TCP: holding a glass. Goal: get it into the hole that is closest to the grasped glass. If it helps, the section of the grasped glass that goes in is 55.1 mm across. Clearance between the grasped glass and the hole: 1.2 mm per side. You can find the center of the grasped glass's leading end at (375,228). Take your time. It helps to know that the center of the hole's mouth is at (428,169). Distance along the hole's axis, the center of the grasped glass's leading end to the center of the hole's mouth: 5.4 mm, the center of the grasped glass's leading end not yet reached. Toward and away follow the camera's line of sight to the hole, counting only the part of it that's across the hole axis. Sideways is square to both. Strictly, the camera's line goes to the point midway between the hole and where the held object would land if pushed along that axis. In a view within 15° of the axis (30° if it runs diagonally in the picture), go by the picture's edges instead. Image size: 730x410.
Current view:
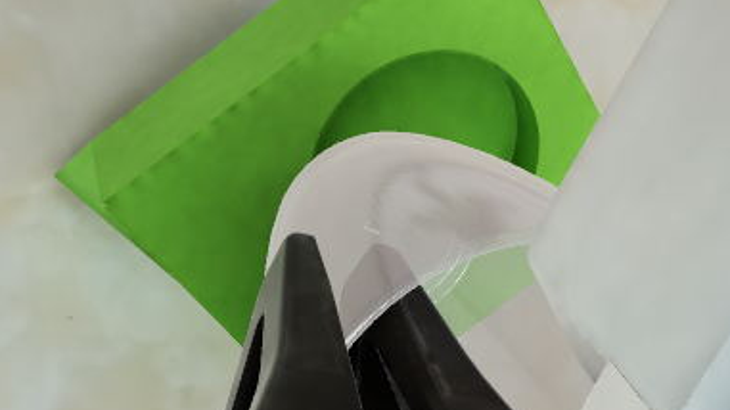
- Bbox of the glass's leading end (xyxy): [273, 129, 473, 319]
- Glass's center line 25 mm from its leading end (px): (408,278)
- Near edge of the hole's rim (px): (362,79)
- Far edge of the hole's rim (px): (485,247)
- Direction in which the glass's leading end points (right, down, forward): [-0.28, -0.43, 0.86]
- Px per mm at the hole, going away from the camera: 3.6
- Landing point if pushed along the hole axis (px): (368,218)
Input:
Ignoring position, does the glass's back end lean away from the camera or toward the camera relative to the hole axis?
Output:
Toward
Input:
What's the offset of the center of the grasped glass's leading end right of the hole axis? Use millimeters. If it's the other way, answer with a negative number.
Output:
-18.1
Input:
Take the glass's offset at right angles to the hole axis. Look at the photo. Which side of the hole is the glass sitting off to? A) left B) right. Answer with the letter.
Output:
A
